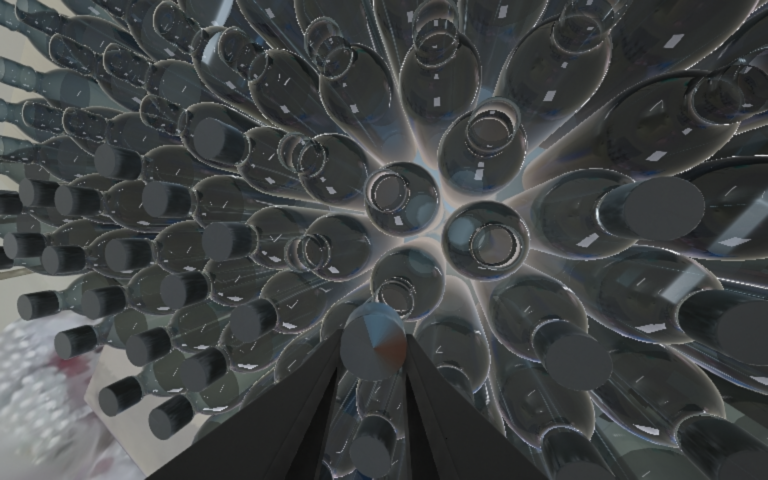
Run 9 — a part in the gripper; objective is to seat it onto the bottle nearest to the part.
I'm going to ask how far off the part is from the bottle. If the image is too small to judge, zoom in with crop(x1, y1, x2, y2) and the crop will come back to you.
crop(310, 250, 450, 390)
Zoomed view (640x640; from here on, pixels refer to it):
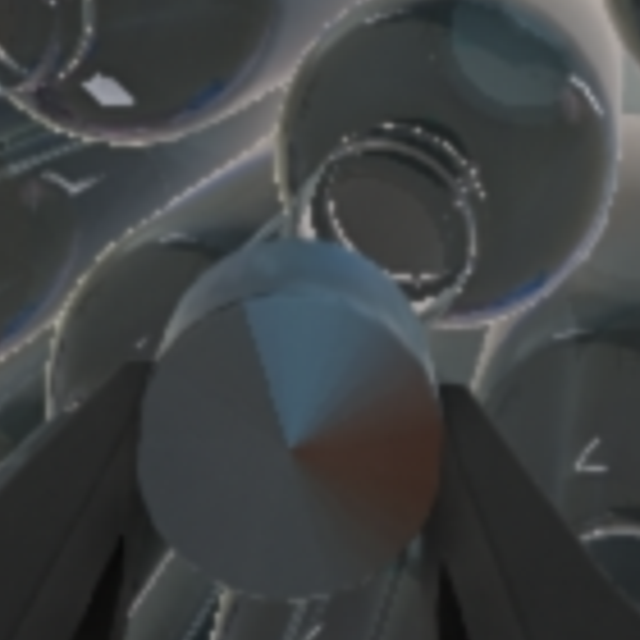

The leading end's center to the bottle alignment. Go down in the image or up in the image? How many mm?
up, 2.4 mm

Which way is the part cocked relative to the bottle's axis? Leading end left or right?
left

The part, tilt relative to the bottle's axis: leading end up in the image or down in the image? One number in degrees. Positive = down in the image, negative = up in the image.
2

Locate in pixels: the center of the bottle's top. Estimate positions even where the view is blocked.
[368, 254]

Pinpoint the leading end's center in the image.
[295, 370]

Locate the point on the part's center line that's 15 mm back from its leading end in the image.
[289, 439]

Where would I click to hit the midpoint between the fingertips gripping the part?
[291, 423]

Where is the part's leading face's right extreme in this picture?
[429, 371]

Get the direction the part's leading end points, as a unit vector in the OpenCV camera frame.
[-0.01, -0.02, 1.00]

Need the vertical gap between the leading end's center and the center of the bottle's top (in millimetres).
29.9 mm

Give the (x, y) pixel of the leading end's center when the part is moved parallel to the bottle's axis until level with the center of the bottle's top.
[363, 271]
